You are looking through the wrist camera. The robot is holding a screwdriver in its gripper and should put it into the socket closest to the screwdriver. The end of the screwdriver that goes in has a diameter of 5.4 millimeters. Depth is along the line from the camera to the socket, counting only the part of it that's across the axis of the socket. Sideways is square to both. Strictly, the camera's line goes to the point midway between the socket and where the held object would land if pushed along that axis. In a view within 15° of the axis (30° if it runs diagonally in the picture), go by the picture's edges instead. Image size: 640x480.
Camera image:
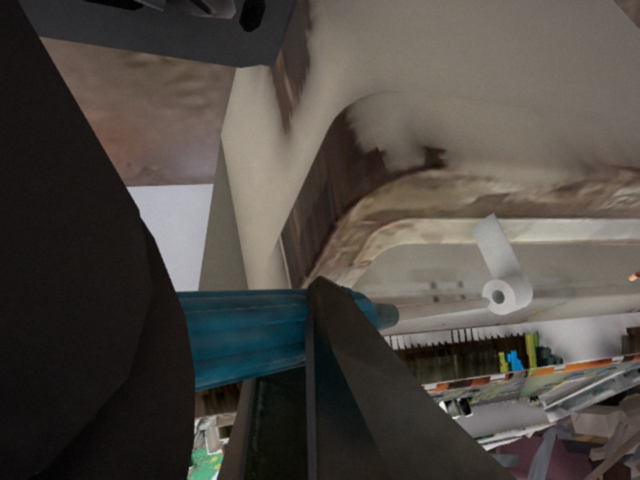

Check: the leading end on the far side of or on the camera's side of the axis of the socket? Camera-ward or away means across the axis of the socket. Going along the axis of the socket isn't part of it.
Far side

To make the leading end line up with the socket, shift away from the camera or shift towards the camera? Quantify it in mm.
Towards, 4.0 mm

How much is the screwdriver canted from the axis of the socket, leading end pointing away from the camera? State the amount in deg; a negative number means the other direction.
14.8

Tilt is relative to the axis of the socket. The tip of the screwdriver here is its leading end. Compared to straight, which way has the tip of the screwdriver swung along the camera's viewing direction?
Away from the camera

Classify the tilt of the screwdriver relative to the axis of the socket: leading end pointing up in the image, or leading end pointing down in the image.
Down

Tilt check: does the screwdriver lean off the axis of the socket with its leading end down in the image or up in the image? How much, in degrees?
Down, 4.6°
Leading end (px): (489, 301)
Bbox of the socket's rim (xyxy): [492, 290, 504, 303]
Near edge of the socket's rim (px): (504, 294)
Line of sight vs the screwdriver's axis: 21.4°
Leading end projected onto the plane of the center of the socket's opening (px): (492, 300)
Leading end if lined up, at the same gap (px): (494, 298)
